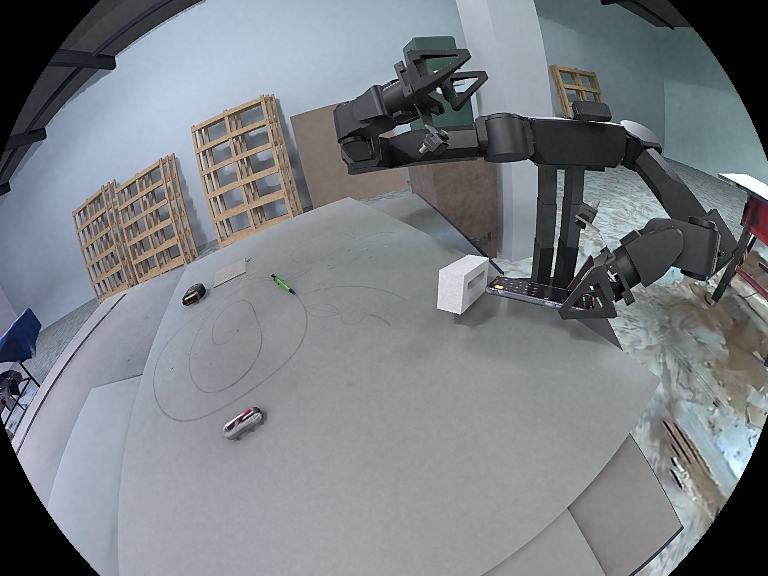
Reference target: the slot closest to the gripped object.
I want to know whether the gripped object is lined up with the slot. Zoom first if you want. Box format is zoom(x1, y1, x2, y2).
zoom(430, 180, 640, 390)
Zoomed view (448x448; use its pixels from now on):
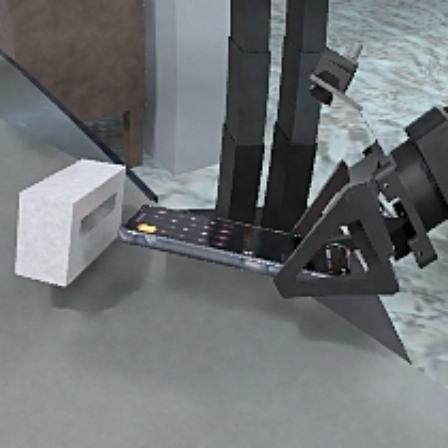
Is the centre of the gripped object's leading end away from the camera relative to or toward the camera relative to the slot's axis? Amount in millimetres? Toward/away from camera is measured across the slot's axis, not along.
Unclear from this view: probably between 2 mm away and 25 mm away. I'd look again from closer, or from another side.
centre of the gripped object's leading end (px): [130, 220]
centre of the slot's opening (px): [99, 214]
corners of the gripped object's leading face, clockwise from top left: [117, 225], [142, 203], [141, 215], [115, 239]
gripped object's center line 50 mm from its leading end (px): [196, 234]
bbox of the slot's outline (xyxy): [78, 191, 116, 240]
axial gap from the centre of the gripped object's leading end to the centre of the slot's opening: 23 mm
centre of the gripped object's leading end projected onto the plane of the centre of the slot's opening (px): [101, 214]
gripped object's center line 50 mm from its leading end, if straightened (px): [196, 234]
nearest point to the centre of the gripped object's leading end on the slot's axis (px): [128, 220]
